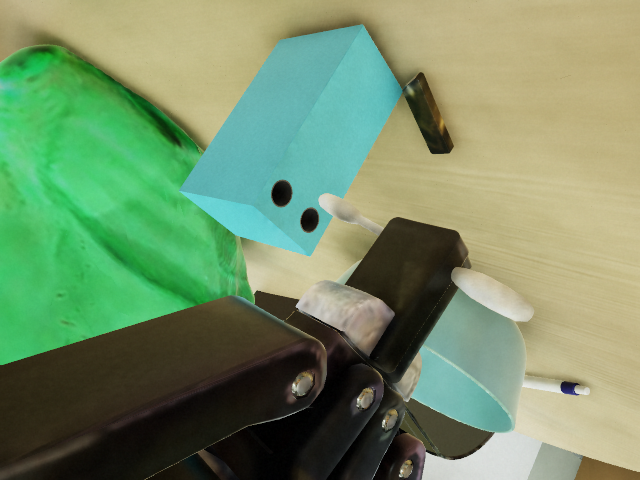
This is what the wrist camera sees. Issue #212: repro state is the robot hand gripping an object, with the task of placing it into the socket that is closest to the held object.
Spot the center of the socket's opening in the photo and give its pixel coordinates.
[282, 193]
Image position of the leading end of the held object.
[321, 198]
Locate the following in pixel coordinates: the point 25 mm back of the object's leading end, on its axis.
[366, 223]
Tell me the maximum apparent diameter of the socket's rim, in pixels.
25 px
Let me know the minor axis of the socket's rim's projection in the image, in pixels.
19 px
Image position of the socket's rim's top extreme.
[283, 180]
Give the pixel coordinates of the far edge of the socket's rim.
[291, 195]
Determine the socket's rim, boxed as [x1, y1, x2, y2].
[271, 180, 291, 206]
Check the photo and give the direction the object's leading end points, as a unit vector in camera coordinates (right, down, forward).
[-0.52, -0.36, 0.77]
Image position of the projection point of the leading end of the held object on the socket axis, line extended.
[333, 202]
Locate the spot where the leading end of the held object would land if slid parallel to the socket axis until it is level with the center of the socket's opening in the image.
[270, 190]
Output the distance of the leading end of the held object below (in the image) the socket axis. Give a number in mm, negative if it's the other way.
-0.5
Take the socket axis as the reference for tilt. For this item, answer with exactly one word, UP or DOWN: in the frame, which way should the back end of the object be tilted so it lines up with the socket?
UP
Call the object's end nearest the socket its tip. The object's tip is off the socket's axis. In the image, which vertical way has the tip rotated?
Up
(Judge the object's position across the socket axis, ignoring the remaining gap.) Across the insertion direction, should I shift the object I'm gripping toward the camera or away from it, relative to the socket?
I should shift it away from the camera.
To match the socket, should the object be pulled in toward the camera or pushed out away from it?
Pushed out
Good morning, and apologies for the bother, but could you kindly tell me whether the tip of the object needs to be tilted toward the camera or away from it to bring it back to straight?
Toward
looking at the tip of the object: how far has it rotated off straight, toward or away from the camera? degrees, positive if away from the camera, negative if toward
+9°
